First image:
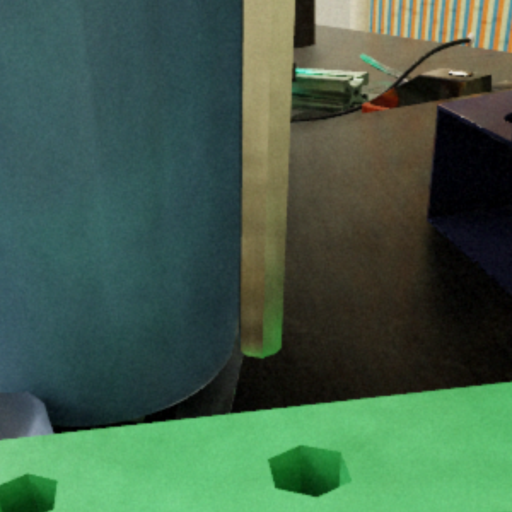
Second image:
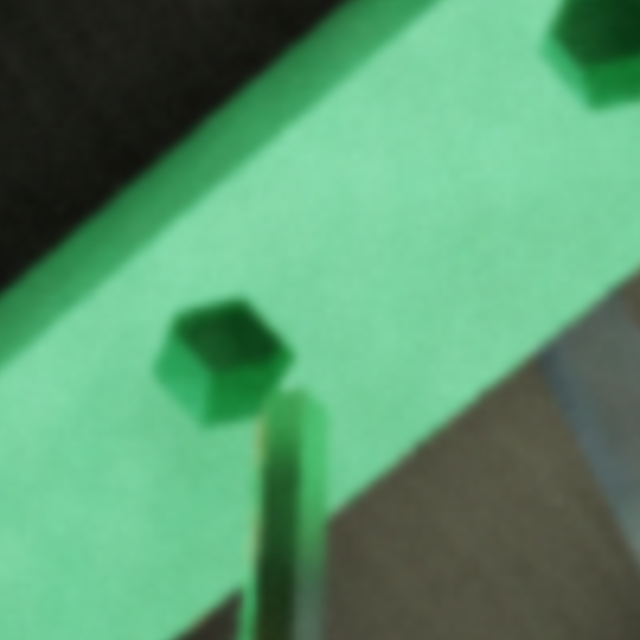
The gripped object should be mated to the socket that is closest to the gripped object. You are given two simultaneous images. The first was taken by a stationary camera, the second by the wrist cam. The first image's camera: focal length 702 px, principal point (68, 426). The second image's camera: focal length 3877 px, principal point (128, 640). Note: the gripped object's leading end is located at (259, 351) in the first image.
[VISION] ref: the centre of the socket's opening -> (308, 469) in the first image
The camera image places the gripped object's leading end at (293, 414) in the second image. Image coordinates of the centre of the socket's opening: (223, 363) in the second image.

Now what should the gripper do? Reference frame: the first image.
Tilt the gripped object's tail end 4° left and 3° toward the camera, pivoting on its leading end. Move the gripped object 4.7 mm right and 1.8 mm toward the camera. Then push it straight in.
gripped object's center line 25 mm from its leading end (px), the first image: (267, 84)
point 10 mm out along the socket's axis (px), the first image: (308, 394)
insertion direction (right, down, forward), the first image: [0.19, 0.81, 0.56]
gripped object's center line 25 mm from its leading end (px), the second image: (269, 580)
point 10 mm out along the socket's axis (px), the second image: (216, 408)
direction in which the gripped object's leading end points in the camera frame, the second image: [0.09, -0.42, 0.90]
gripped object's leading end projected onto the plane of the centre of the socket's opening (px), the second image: (298, 349)
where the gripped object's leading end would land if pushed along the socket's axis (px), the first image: (264, 460)
